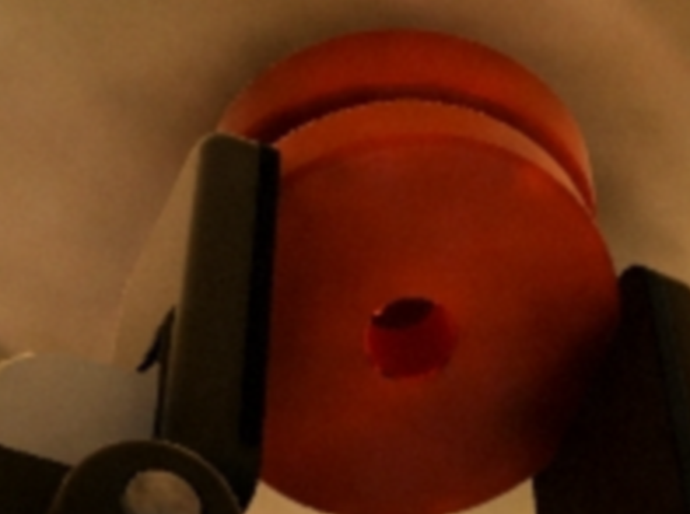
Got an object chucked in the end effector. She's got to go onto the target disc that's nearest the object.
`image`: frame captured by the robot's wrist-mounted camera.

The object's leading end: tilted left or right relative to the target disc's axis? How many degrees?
Left, 8°
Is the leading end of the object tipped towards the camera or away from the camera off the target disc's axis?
Away
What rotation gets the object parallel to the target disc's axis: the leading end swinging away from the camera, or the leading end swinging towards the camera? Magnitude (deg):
Towards, 15°
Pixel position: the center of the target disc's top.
(398, 245)
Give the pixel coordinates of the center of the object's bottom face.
(396, 290)
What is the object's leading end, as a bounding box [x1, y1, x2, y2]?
[187, 97, 597, 470]
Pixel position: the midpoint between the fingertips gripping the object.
(413, 271)
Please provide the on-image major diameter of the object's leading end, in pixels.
414 px
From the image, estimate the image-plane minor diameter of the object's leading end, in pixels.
366 px
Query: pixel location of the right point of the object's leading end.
(597, 276)
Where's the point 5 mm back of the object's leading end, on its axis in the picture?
(404, 316)
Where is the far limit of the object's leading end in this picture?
(404, 469)
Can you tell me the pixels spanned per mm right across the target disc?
10.8
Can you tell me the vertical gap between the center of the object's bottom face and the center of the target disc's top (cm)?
0.64 cm
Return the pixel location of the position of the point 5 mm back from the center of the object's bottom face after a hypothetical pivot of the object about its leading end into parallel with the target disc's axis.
(396, 329)
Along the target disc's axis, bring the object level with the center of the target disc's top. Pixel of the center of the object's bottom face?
(396, 243)
